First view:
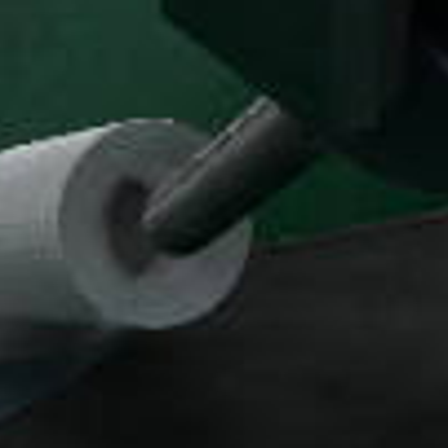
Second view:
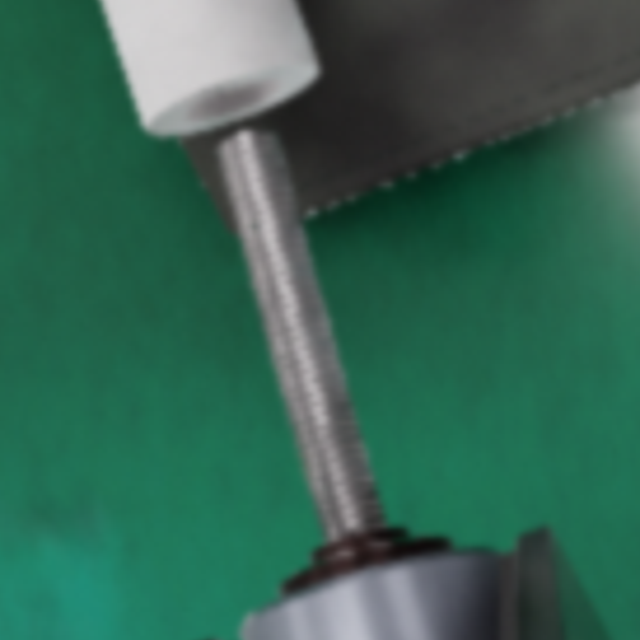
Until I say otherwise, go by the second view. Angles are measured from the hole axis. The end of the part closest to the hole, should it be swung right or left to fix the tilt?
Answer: It should be swung left.

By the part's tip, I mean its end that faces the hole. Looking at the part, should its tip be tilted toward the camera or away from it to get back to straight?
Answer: toward
